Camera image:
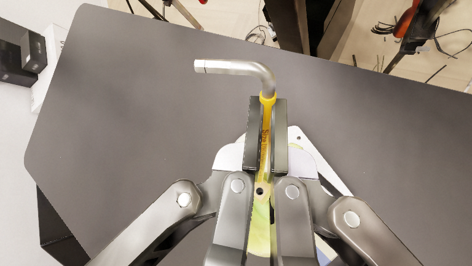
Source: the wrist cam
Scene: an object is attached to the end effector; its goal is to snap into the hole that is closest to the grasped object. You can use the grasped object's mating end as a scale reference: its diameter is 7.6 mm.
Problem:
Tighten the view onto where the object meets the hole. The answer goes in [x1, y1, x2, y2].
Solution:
[210, 150, 310, 250]
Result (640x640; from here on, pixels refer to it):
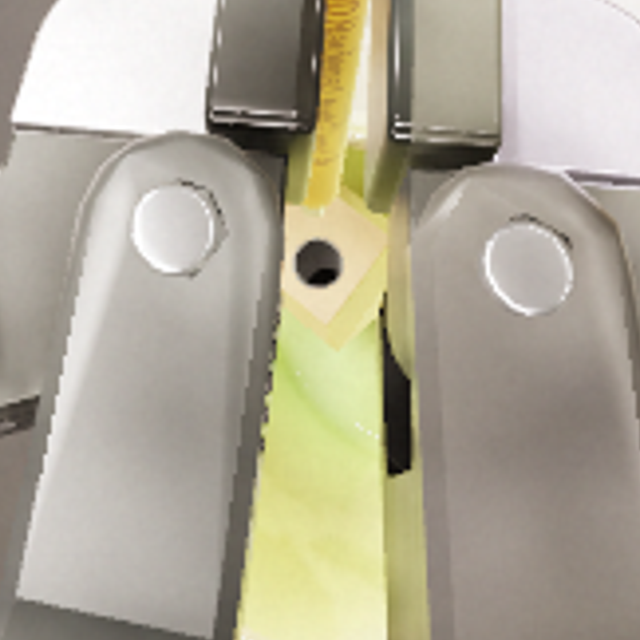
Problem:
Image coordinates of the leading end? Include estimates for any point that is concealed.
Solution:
(313, 205)
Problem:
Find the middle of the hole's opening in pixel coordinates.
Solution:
(317, 263)
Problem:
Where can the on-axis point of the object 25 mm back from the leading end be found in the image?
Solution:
(317, 159)
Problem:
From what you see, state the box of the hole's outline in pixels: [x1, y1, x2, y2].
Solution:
[295, 240, 340, 286]
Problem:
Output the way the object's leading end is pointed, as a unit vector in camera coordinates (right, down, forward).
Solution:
[0.08, 0.51, 0.86]
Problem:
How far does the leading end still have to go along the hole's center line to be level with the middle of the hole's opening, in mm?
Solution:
Unclear from nearly end-on: about 12 to 36 mm. A look from the side would settle it.
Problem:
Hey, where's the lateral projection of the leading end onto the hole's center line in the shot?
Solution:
(308, 235)
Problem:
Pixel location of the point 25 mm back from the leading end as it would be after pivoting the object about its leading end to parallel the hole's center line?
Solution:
(300, 161)
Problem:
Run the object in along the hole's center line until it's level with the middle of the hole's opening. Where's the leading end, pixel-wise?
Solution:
(322, 235)
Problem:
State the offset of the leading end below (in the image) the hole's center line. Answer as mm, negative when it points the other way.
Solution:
-5.0
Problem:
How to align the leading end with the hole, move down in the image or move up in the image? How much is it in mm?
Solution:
5.0 mm down
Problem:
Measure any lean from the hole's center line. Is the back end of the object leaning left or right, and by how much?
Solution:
Right, 6°
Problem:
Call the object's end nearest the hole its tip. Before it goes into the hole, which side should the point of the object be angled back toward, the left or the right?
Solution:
It should be angled back toward the right.
